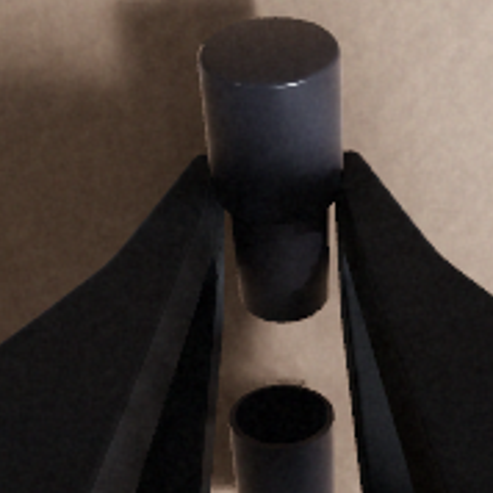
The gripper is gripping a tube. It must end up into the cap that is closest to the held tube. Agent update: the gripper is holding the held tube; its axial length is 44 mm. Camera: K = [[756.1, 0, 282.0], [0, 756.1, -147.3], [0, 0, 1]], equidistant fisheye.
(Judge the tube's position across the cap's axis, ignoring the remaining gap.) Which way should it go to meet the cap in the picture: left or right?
Left
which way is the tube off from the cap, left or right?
right
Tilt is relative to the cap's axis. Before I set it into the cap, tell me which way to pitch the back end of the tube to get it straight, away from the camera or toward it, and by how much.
Away from the camera by 14.5°
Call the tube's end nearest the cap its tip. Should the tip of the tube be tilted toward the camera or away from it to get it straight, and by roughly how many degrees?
Toward the camera, 14.5°
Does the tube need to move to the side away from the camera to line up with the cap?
Yes
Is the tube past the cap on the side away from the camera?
No
